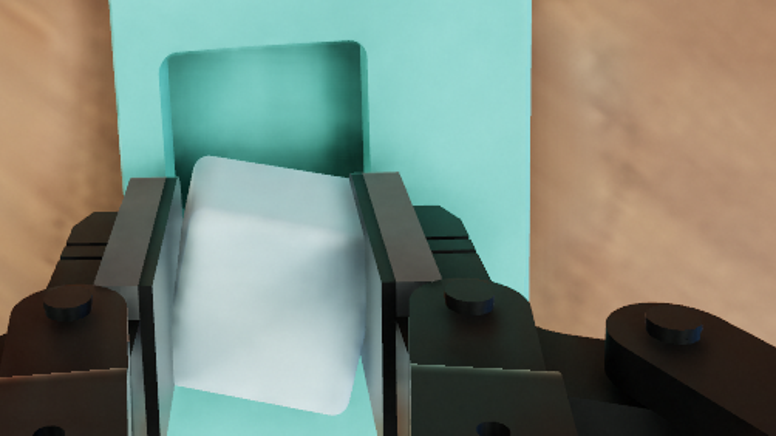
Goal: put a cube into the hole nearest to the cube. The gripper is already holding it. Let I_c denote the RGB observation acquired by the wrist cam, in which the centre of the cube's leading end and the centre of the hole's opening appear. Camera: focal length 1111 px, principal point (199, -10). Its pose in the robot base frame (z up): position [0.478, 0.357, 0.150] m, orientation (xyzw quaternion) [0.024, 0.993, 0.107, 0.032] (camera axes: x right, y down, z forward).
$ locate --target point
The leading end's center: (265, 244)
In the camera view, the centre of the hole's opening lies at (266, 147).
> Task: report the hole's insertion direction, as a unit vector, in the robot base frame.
[0.00, 0.00, -1.00]

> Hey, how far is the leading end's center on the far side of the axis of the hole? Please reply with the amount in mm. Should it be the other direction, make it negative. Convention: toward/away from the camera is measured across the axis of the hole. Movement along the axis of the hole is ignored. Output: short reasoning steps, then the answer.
Leading end at (265, 244), hole at (266, 147)
Gap along the axis ≈ 4.4 mm
Pushed straight in, it lands at (265, 232)
Its miss has a component of 84.2 px away from the camera
Scale that way ≈ 6.37 px/mm
Offset = 84.2 / 6.37 = 13.2 mm
Final answer: 13.2

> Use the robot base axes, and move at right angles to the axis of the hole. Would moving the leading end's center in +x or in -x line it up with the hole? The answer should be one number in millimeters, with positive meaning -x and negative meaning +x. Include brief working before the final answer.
Move right ≈ 0.2 mm, along [-1.00, 0.04, 0.00]
Move away from the camera ≈ -13.2 mm, along [0.04, 1.00, 0.00]
x: 0.2 × -1.0 + -13.2 × 0.04 = -0.7 mm
Final answer: 0.7

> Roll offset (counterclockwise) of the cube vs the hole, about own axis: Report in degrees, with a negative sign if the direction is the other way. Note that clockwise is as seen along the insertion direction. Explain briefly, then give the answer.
Across its leading end, its midline runs from (180, 227) to (349, 262)
Matched to the hole, that would run from (179, 247) to (351, 242)
So it's rolled about 14° clockwise
Final answer: -14

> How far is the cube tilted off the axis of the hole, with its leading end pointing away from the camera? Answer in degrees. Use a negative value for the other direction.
1

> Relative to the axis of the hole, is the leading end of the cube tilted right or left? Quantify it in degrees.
0°

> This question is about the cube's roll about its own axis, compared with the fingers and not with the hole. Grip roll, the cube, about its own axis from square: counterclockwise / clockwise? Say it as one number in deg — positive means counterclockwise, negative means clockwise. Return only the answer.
-14

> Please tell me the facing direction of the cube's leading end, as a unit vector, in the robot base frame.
[0.01, 0.01, -1.00]

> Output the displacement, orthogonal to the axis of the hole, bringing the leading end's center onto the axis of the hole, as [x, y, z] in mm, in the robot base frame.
[-0.8, -13.2, 0.0]

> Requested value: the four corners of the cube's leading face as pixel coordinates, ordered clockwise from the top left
(198, 144), (370, 179), (329, 344), (163, 309)

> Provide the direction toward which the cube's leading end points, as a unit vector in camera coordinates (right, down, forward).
[0.05, -0.20, 0.98]

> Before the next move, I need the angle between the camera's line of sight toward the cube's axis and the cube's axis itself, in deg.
25

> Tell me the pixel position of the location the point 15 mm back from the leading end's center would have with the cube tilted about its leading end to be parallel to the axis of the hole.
(264, 294)
